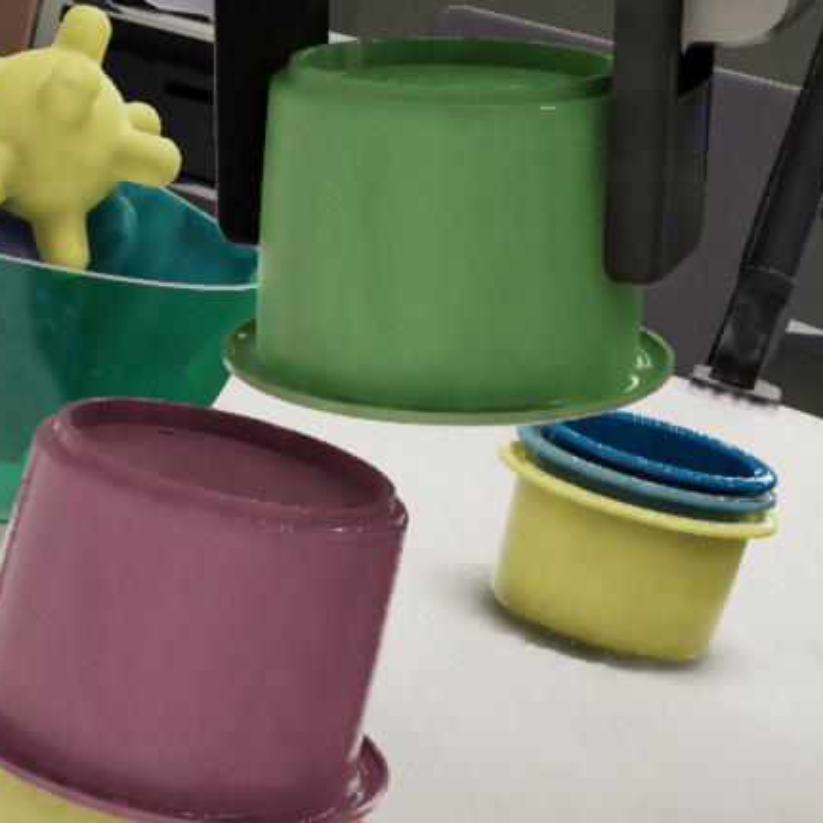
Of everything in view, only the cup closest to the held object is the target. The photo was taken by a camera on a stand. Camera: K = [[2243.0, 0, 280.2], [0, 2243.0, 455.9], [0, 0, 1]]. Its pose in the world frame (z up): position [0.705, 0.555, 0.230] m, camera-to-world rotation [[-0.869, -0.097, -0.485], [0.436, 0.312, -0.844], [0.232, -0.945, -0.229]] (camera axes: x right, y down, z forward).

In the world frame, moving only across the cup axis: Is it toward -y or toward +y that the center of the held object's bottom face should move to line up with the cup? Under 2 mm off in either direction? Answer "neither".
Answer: -y

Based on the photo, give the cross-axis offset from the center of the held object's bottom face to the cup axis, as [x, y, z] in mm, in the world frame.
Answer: [21.0, -10.3, 0.0]

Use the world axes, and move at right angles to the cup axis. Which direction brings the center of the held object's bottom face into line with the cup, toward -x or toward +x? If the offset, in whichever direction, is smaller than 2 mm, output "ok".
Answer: +x

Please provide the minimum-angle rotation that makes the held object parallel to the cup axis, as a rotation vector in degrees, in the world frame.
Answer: [-1, -14, 0]

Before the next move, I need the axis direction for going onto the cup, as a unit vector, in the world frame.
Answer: [0.00, 0.00, -1.00]

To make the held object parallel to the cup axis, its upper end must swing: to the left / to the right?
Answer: right

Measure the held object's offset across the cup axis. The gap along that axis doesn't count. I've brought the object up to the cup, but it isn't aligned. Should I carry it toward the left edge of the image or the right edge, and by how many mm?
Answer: The left edge, 23 mm

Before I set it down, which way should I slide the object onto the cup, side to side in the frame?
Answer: Left

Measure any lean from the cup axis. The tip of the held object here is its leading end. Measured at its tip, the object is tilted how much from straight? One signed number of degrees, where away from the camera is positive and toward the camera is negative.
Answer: +6°

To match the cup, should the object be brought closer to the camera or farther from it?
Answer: Closer

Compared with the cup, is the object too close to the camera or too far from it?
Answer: Too far
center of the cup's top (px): (228, 449)
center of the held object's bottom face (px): (446, 363)
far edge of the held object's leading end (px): (447, 307)
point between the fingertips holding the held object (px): (454, 260)
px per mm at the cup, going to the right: 8.1
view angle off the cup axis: 77°
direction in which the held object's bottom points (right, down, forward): [-0.01, 0.95, 0.32]

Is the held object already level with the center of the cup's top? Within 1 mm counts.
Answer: no
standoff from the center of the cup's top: 17 mm
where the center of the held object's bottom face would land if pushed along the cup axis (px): (412, 491)
